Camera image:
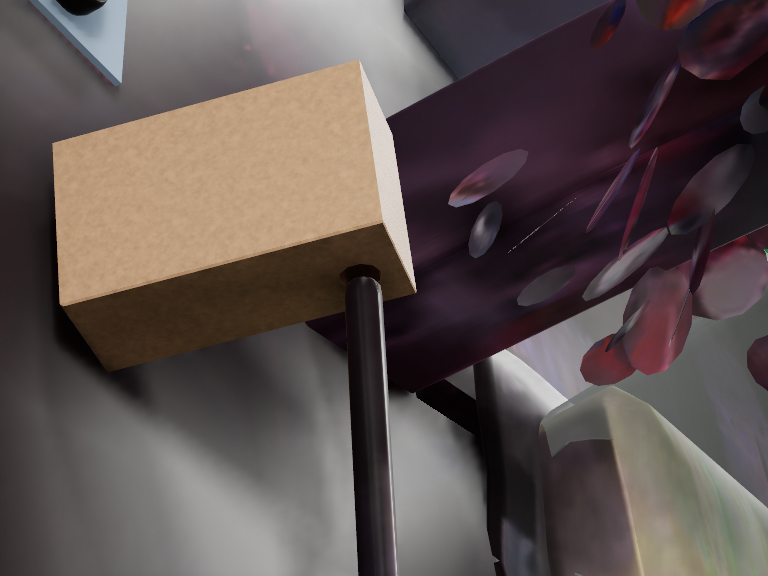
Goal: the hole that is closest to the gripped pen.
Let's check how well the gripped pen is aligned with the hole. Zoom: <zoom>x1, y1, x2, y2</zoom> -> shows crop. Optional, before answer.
<zoom>320, 220, 470, 370</zoom>
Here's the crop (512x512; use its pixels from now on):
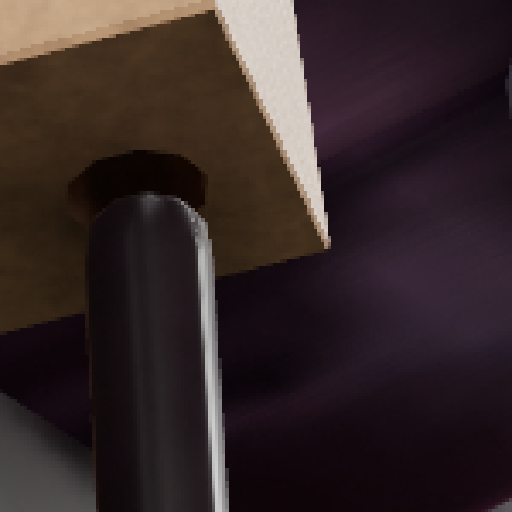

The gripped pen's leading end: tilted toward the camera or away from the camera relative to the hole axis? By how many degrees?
away, 1°

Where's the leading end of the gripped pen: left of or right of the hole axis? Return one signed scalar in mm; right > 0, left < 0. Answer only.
0.4

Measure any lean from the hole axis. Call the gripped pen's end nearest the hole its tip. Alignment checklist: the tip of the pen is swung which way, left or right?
right

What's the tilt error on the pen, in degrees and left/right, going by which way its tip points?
4° right
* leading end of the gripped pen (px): [146, 222]
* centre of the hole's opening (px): [136, 194]
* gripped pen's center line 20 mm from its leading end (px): [159, 464]
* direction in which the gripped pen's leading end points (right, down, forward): [-0.05, -0.80, 0.59]
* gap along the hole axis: 2.1 mm
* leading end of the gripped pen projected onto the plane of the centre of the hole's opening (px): [142, 197]
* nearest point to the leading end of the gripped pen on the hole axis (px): [140, 219]
